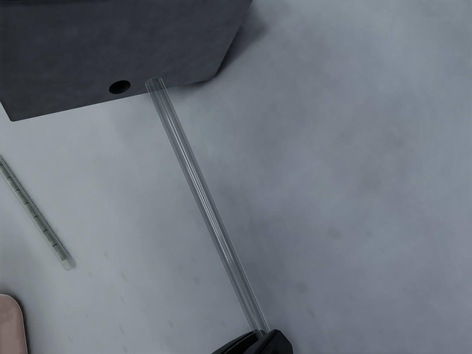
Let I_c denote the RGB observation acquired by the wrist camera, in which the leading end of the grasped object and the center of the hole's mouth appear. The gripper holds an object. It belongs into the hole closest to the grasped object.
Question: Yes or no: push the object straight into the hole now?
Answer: No. Swing the object's tail end 3° to the right and 8° toward the viewer, pivoting on its leading end. Shift the object 12.2 mm to the left. Then slide it straight in.
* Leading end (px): [153, 81]
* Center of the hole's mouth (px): [119, 87]
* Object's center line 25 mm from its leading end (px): [179, 141]
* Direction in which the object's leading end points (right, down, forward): [-0.40, -0.92, 0.02]
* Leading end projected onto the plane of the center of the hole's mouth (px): [150, 75]
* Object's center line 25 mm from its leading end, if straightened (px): [181, 137]
